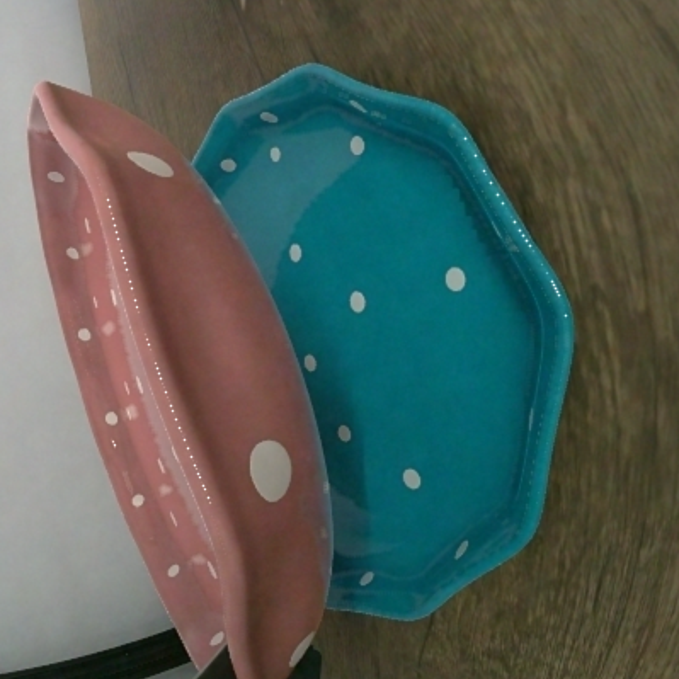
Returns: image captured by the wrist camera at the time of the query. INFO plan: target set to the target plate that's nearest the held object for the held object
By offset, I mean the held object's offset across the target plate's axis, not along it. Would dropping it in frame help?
No
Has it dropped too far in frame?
Yes
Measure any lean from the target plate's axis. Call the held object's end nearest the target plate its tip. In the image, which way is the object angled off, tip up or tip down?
Tip up
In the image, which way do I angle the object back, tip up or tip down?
Tip down
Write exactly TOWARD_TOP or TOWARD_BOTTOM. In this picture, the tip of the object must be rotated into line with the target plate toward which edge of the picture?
TOWARD_BOTTOM
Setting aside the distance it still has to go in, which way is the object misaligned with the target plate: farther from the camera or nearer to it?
Farther
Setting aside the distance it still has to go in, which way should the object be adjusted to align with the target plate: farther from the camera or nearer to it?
Nearer
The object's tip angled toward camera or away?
toward
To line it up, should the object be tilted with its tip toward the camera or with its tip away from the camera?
Tilt it 9° with its tip away from the camera.
